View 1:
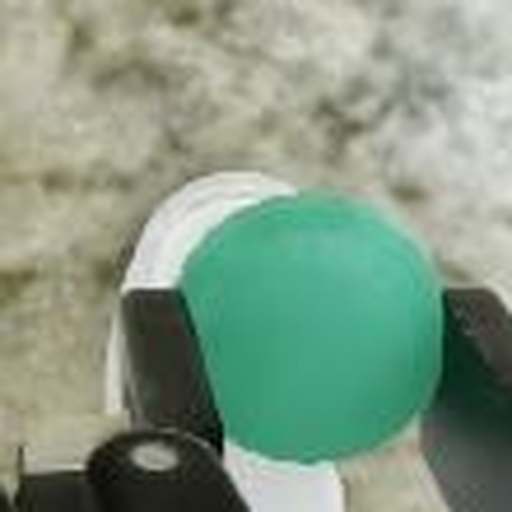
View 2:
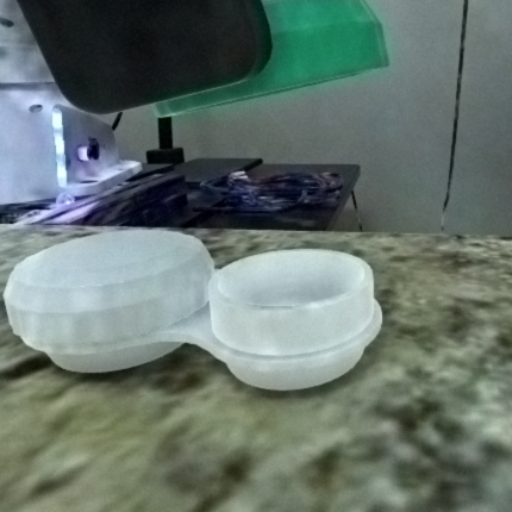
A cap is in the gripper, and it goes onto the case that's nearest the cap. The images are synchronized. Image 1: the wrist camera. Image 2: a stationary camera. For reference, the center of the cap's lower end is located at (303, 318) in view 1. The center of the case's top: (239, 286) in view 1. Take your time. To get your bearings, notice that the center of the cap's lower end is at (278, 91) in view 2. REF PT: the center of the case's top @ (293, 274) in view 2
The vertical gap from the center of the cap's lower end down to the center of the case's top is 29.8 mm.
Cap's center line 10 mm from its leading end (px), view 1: (314, 354)
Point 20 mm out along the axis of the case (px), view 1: (244, 314)
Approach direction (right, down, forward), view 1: [0.13, -0.11, 0.99]
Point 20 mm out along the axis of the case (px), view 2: (286, 155)
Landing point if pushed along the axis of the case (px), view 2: (290, 289)
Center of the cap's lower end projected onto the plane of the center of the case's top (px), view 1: (287, 276)
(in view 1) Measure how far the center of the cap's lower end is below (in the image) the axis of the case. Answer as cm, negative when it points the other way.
-0.2
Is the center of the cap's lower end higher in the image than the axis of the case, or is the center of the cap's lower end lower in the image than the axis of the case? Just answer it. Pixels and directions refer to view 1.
Higher
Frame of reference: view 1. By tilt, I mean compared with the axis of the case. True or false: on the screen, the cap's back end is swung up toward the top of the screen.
False
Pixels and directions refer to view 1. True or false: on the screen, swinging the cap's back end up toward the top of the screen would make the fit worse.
False
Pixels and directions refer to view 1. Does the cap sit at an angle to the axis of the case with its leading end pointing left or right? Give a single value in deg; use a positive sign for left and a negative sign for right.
3.2
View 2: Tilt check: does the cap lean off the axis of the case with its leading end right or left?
Right
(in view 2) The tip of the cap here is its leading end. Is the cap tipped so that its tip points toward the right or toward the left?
Its tip points toward the right.
